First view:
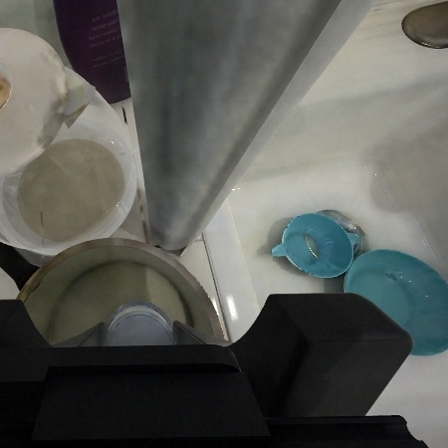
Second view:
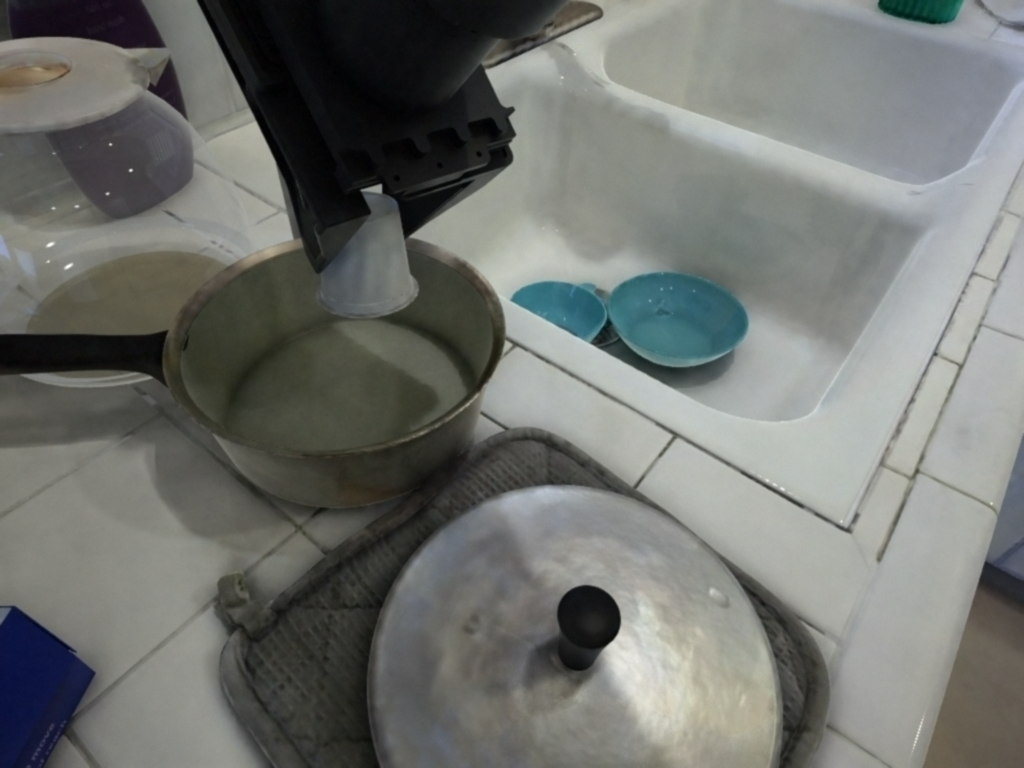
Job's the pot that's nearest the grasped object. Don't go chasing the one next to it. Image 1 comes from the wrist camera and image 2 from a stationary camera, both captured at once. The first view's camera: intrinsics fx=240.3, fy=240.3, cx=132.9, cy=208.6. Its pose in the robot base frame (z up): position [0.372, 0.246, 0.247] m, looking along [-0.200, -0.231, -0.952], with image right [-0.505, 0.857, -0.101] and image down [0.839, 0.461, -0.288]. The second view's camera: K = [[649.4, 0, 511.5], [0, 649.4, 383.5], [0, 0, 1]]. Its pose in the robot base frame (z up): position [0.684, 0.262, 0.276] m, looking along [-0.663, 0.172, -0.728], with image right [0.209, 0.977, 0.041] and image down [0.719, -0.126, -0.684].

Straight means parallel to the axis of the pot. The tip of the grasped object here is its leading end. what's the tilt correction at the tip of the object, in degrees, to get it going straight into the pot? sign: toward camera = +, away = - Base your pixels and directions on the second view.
-8°
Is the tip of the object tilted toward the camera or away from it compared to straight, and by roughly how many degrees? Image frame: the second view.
Toward the camera, 8°
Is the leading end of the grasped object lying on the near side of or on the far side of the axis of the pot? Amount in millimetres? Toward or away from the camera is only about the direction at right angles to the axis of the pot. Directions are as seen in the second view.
18.0 mm to the far side
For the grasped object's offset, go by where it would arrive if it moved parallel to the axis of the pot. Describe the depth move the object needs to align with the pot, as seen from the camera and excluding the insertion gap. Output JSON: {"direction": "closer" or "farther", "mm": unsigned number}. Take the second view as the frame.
{"direction": "closer", "mm": 18.0}
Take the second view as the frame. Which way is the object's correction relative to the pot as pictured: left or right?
Left
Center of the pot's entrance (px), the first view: (107, 352)
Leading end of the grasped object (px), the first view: (139, 340)
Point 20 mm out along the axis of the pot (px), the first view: (101, 361)
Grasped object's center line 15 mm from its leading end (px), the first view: (139, 343)
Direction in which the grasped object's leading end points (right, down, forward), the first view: [0.02, 0.40, 0.92]
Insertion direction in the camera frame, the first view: [0.10, 0.29, 0.95]
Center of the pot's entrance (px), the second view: (340, 325)
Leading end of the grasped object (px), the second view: (368, 291)
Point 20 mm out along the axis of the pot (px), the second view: (334, 294)
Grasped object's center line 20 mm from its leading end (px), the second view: (363, 255)
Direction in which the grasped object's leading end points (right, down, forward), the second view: [-0.02, 0.78, 0.62]
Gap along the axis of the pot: 5.0 mm
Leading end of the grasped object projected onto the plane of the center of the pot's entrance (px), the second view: (369, 298)
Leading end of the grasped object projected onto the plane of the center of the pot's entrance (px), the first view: (139, 339)
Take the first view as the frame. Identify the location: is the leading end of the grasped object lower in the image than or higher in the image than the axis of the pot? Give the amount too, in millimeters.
8.7 mm higher
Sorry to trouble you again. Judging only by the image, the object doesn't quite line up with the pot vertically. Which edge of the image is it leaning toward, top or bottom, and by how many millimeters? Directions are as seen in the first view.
Top, 8.7 mm
